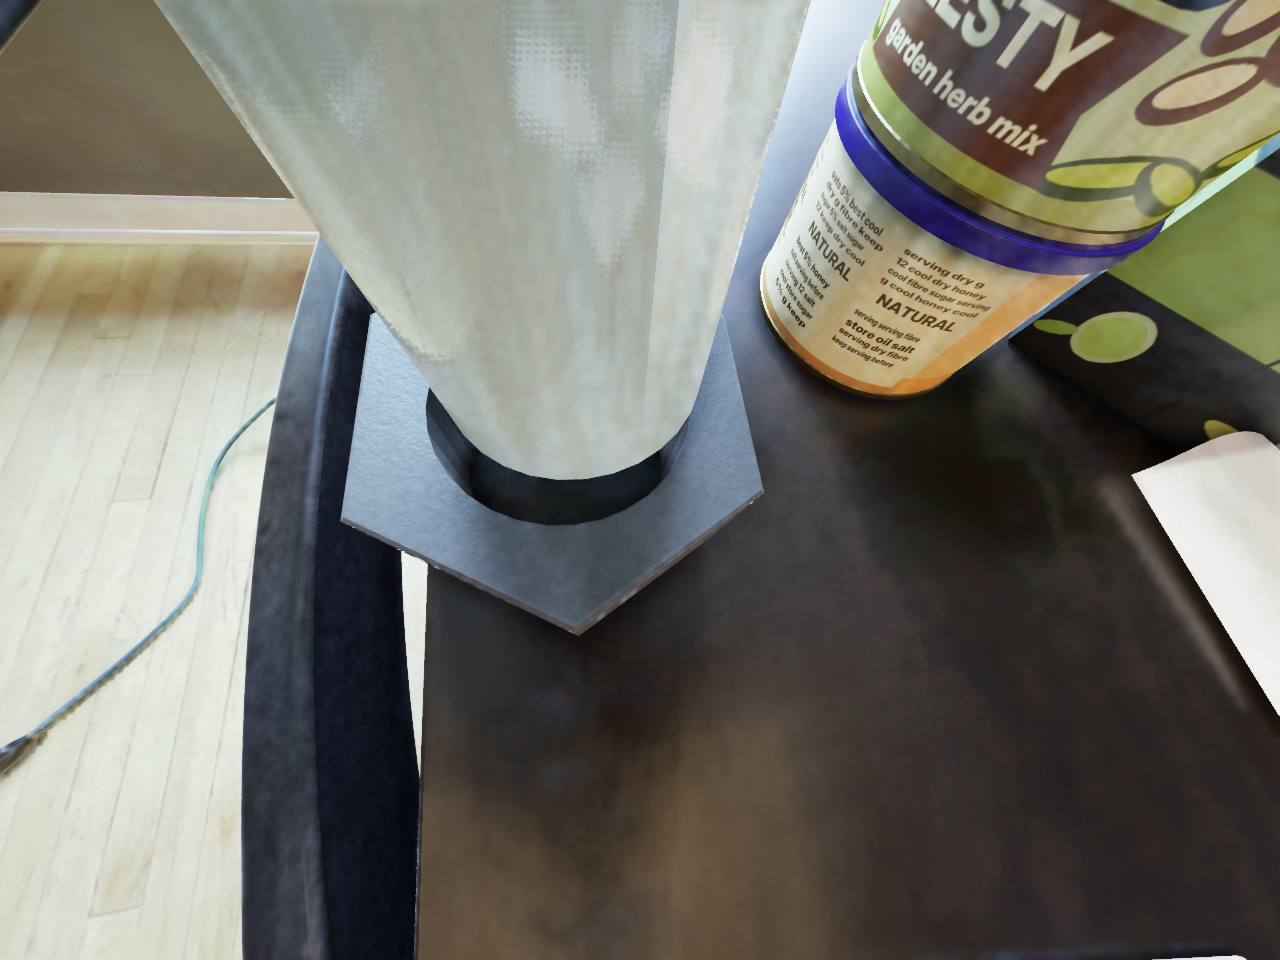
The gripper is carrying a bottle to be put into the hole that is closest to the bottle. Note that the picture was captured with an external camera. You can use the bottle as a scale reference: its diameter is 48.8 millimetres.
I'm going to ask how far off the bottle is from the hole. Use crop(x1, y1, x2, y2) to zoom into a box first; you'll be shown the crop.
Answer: crop(170, 0, 950, 780)
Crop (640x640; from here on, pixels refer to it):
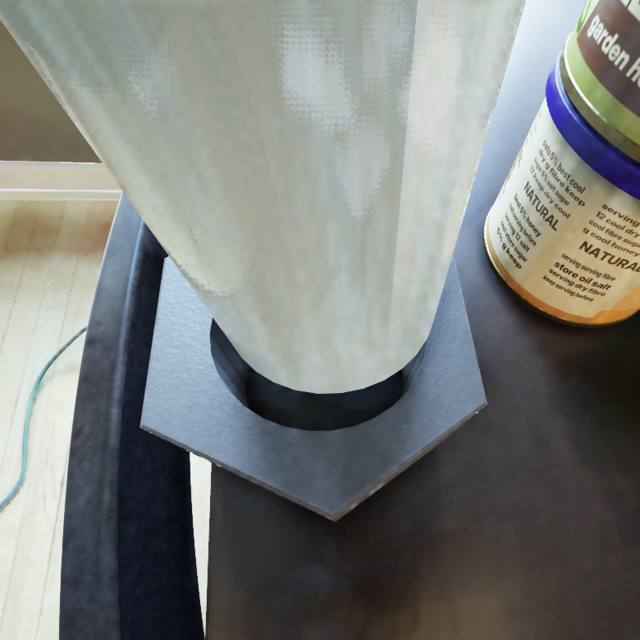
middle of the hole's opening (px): (322, 328)
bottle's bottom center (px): (331, 298)
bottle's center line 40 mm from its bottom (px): (298, 94)
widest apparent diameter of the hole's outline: 216 px
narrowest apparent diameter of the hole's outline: 184 px
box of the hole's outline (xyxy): [210, 246, 426, 430]
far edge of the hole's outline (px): (318, 245)
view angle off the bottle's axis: 39°
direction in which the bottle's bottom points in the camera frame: [-0.04, 0.39, 0.92]
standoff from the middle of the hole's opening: 3.9 mm
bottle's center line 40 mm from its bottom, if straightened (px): (324, 102)
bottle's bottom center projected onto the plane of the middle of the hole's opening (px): (332, 308)
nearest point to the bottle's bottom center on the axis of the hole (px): (321, 319)
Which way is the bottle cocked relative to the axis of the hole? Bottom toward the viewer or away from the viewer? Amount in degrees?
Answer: toward, 2°
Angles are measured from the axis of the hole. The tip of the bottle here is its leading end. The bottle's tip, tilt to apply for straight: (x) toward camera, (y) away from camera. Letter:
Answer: y
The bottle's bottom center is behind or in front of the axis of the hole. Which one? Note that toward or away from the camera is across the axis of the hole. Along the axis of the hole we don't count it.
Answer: behind
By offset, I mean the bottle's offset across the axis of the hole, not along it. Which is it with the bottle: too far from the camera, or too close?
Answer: Too far from the camera, 5.7 mm.
